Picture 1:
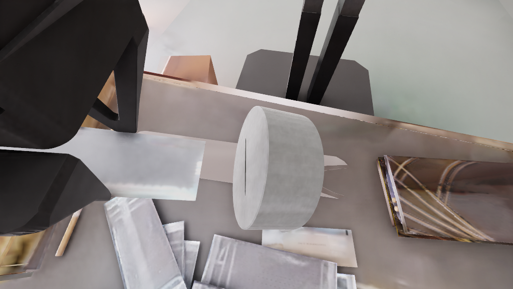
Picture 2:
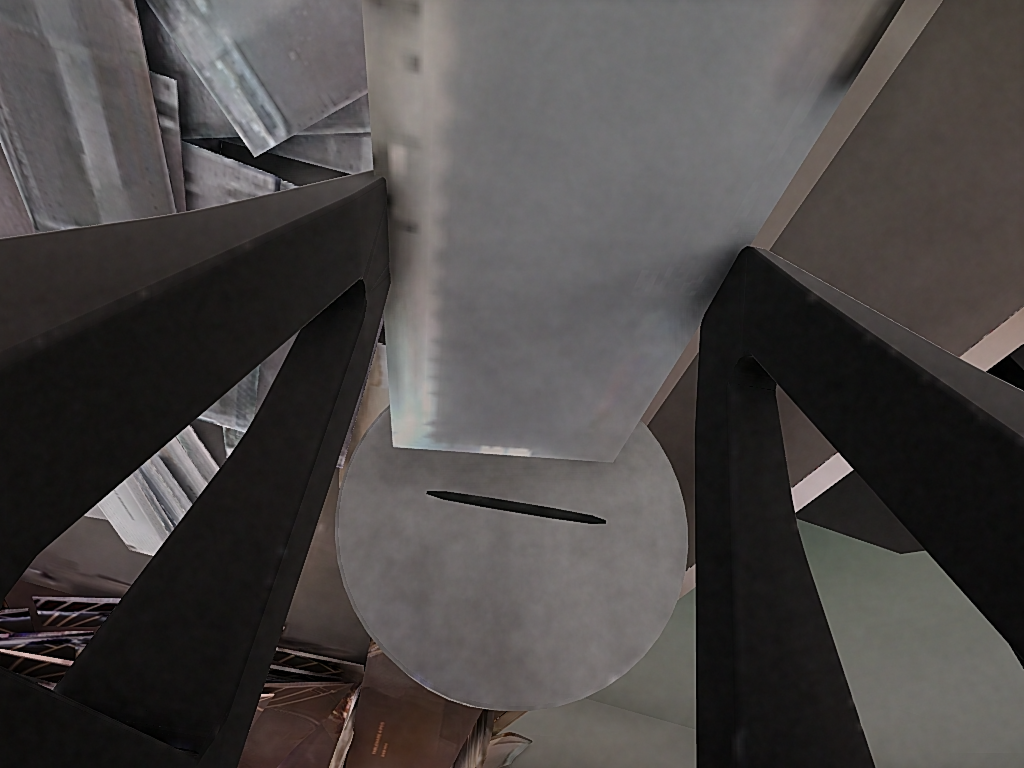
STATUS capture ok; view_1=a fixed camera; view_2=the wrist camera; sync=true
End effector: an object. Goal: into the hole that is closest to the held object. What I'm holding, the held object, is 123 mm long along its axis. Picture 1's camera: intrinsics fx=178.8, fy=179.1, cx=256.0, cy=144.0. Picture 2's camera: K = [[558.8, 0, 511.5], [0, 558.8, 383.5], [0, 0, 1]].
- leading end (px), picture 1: (201, 168)
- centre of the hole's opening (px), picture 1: (245, 164)
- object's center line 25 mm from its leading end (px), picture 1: (164, 164)
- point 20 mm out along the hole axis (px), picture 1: (220, 161)
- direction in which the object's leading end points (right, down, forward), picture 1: [0.97, 0.12, 0.21]
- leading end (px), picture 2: (505, 453)
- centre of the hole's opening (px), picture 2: (516, 507)
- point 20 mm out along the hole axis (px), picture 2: (526, 481)
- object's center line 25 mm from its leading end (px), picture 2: (523, 389)
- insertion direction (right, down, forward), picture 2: [-0.10, 0.50, 0.86]
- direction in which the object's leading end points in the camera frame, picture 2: [-0.14, 0.57, 0.81]
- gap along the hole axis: 33.6 mm
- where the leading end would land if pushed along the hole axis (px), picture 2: (493, 502)
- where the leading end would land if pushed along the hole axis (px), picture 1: (245, 172)
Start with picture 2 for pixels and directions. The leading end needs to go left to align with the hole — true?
no
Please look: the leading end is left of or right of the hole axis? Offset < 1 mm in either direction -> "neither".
left
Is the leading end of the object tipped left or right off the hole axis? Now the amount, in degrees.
1 deg left
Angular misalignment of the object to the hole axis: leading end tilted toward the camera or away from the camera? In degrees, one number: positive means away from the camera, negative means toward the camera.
-5
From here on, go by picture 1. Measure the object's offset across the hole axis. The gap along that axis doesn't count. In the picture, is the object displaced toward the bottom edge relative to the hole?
Yes
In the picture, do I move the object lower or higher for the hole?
Move it higher in the picture.
